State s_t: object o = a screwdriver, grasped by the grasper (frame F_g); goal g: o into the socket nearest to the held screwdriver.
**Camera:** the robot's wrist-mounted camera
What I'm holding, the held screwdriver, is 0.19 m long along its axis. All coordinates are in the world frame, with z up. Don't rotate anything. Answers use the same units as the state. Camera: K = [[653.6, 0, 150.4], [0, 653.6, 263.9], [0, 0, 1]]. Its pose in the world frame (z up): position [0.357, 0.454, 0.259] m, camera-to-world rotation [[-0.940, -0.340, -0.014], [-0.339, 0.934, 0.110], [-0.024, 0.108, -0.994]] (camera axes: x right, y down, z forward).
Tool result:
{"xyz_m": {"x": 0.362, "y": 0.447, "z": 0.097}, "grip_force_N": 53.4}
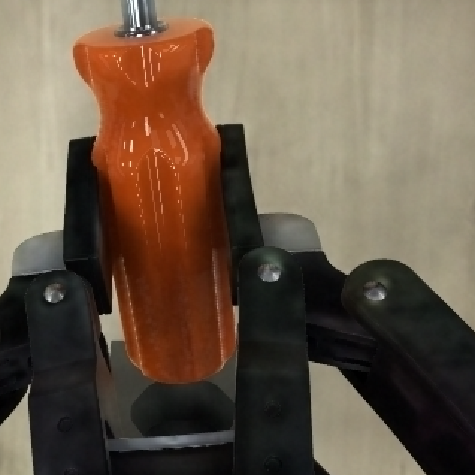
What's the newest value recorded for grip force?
53.4 N
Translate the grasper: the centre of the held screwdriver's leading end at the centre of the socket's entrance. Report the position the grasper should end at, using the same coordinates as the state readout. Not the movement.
{"x": 0.355, "y": 0.464, "z": 0.089}
